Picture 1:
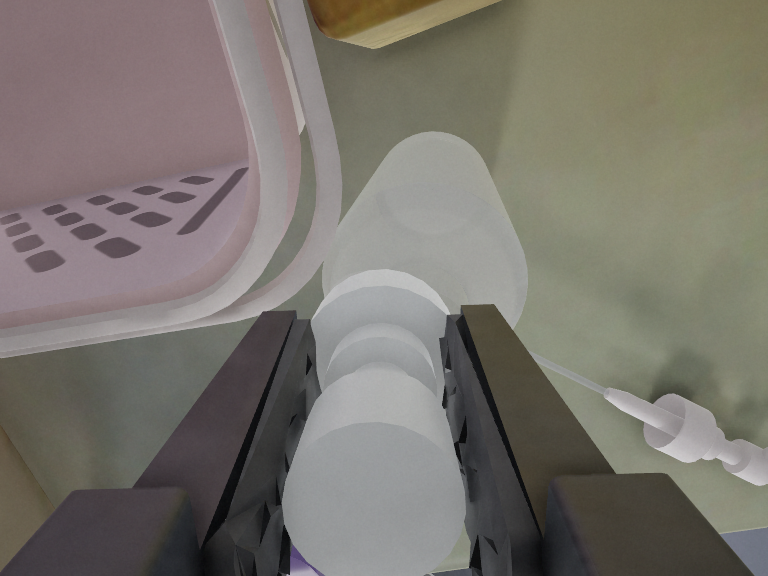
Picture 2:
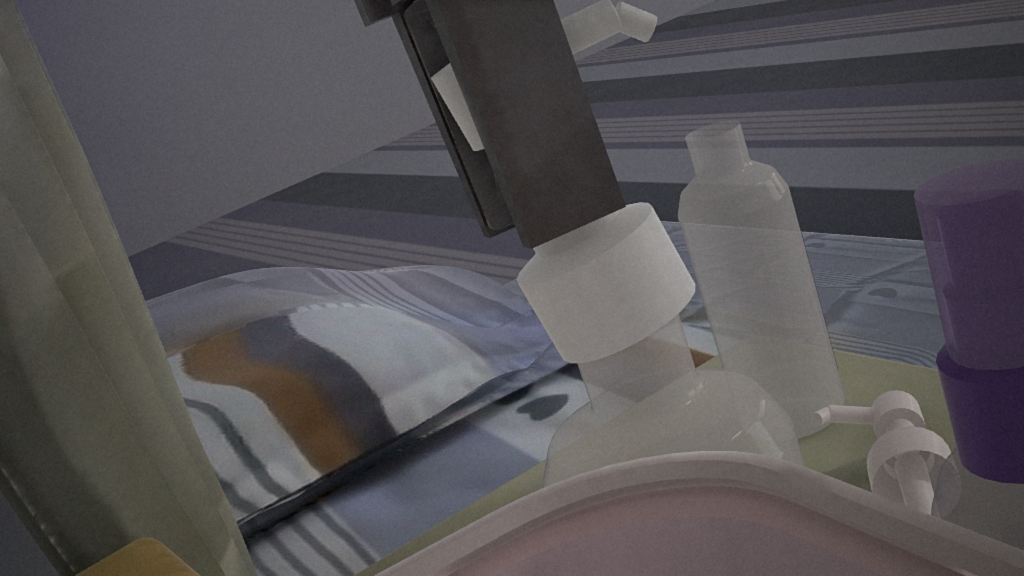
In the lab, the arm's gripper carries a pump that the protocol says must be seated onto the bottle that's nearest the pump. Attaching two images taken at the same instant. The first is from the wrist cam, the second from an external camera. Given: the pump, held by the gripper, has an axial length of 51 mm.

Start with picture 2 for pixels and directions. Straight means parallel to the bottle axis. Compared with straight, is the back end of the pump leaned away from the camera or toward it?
Away from the camera
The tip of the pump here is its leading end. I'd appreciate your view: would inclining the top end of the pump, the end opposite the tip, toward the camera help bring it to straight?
Yes
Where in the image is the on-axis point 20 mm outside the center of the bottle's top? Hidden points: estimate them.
(611, 287)
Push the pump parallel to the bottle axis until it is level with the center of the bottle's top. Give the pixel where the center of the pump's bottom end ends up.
(654, 404)
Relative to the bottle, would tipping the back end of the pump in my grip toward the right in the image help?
Yes
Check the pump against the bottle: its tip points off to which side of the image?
Right
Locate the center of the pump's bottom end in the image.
(628, 322)
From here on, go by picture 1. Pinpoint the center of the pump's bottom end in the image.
(383, 338)
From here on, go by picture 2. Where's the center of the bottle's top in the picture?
(644, 392)
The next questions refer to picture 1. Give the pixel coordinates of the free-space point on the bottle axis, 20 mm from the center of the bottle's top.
(416, 355)
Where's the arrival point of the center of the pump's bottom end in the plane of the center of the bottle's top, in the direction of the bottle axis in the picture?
(390, 304)
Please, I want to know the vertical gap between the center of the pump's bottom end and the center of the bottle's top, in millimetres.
15.4
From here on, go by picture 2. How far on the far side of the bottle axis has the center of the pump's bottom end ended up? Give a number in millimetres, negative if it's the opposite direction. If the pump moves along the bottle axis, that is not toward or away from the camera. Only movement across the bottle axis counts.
-5.9
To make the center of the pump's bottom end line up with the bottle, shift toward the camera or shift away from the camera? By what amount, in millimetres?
5.9 mm away
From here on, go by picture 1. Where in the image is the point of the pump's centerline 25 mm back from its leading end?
(378, 399)
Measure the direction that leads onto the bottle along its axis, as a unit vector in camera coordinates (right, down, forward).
[0.10, -0.37, 0.92]
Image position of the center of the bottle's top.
(420, 307)
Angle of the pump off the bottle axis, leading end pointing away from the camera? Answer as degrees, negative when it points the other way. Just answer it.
9.2
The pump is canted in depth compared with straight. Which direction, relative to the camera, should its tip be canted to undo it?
Toward the camera
